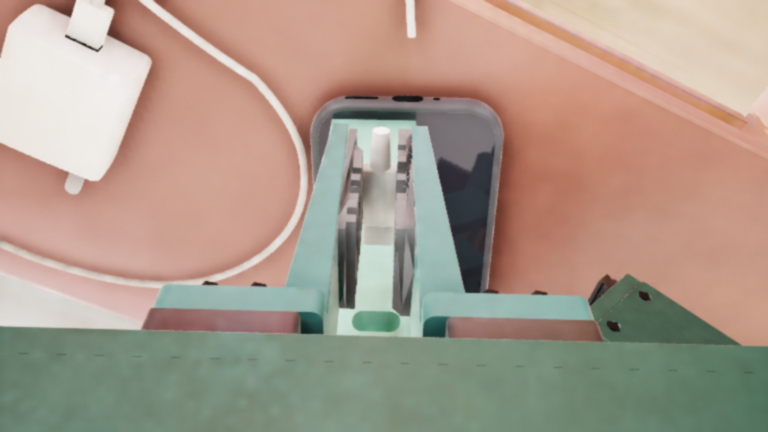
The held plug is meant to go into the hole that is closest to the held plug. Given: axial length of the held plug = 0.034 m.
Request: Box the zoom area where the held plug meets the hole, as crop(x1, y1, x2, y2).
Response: crop(210, 112, 530, 432)
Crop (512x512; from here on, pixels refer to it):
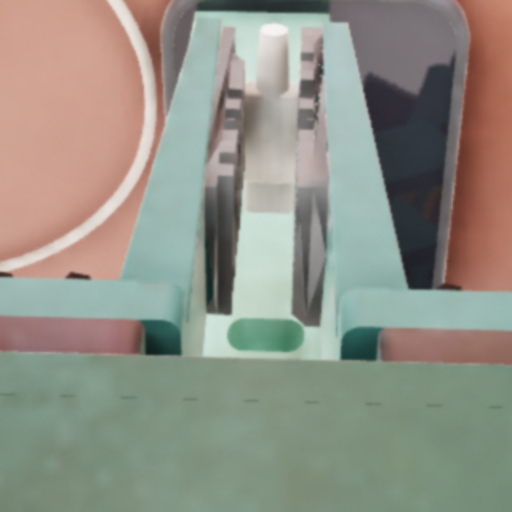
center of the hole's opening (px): (265,334)
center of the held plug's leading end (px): (268,210)
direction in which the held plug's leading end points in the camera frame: [-0.03, 0.85, 0.53]

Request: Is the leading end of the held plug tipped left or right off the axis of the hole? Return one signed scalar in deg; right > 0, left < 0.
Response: -1
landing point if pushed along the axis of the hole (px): (268,302)

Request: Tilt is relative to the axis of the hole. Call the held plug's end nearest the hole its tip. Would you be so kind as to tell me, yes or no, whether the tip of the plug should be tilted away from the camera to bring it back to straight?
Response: Yes

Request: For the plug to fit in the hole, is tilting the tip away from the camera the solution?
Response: Yes
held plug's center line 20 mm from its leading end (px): (271,108)

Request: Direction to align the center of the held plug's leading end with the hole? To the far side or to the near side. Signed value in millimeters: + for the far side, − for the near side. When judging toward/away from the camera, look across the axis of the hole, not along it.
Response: -8.5
